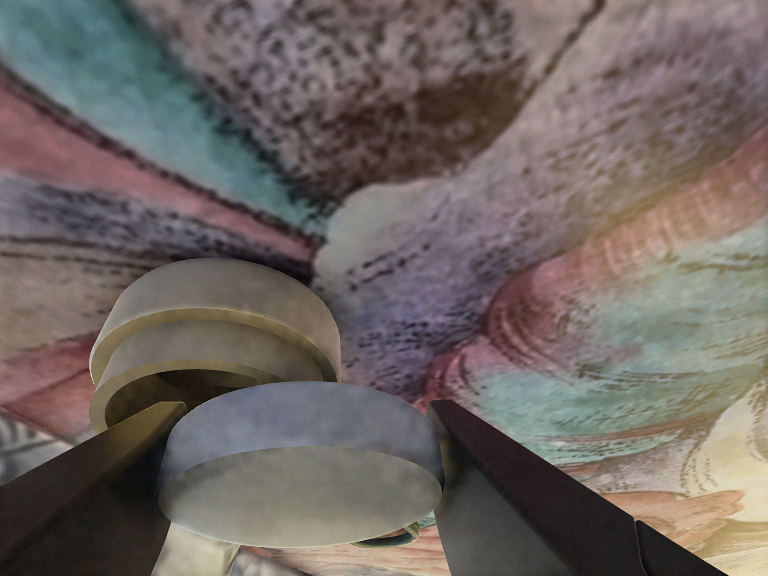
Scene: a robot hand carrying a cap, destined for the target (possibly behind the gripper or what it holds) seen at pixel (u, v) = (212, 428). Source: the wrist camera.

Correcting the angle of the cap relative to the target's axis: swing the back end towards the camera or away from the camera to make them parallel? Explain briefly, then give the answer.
If it were straight, the cap would be seen about 62° from end-on
It's seen about 66° from end-on
Its back end leans 66 - 62 = 4° away from the camera, so its leading end points towards the camera
Answer: towards
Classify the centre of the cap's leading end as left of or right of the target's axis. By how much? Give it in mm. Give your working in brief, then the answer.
Leading end at (308, 450), target at (212, 428)
Gap along the axis ≈ 3.6 mm
Pushed straight on, it lands at (309, 428)
Its miss has a component of 96.3 px right
Scale that way ≈ 6.63 px/mm
Offset = 96.3 / 6.63 = 14.5 mm
Answer: right, 14.5 mm
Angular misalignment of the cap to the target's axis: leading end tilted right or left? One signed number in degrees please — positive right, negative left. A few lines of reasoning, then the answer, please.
Leading end at (308, 450)
10 mm back along its center line: (305, 521)
If it were straight, that would be at (305, 520)
The difference has a component of 0.6 px right
At about 7.4 px/mm, that's 0.6 / 7.4 = 0.1 mm
Its back end leans asin(0.1 / 10) = 1° that way, so its leading end points left
Answer: -1
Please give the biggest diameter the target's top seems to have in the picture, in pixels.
236 px
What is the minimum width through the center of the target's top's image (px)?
117 px
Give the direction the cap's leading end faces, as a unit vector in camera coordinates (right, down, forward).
[-0.07, -0.72, 0.69]
